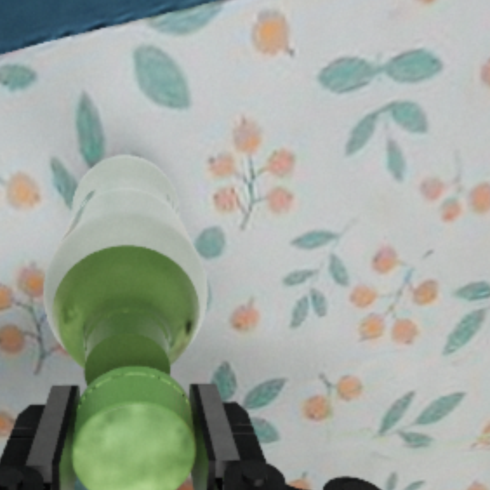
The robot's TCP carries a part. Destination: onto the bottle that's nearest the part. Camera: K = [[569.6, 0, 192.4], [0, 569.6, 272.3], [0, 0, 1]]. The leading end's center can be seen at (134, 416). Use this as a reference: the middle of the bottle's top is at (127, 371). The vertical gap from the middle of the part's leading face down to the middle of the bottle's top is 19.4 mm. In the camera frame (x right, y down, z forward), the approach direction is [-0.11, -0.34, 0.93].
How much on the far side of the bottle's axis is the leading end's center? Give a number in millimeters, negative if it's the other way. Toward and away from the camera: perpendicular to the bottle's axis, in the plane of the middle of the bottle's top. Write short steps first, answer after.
Leading end at (134, 416), bottle at (127, 371)
Gap along the axis ≈ 19.4 mm
Pushed straight on, it lands at (133, 378)
Its miss has a component of 6.9 px farther from the camera
Scale that way ≈ 2.97 px/mm
Offset = 6.9 / 2.97 = 2.3 mm
=> +2.3
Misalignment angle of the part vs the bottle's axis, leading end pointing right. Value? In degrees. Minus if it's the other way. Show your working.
Leading end at (134, 416)
10 mm back along its center line: (134, 439)
If it were straight, that would be at (134, 439)
The difference has a component of 0.5 px left
At about 4.06 px/mm, that's 0.5 / 4.06 = 0.1 mm
Its tail end leans asin(0.1 / 10) = 1° that way, so its leading end points right
=> +1
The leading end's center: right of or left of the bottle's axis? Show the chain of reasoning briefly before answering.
Leading end at (134, 416), bottle at (127, 371)
Gap along the axis ≈ 19.4 mm
Pushed straight on, it lands at (133, 378)
Its miss has a component of 5.3 px right
Scale that way ≈ 3.41 px/mm
Offset = 5.3 / 3.41 = 1.6 mm
=> right
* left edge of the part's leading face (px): (75, 418)
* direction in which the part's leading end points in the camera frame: [-0.10, -0.34, 0.93]
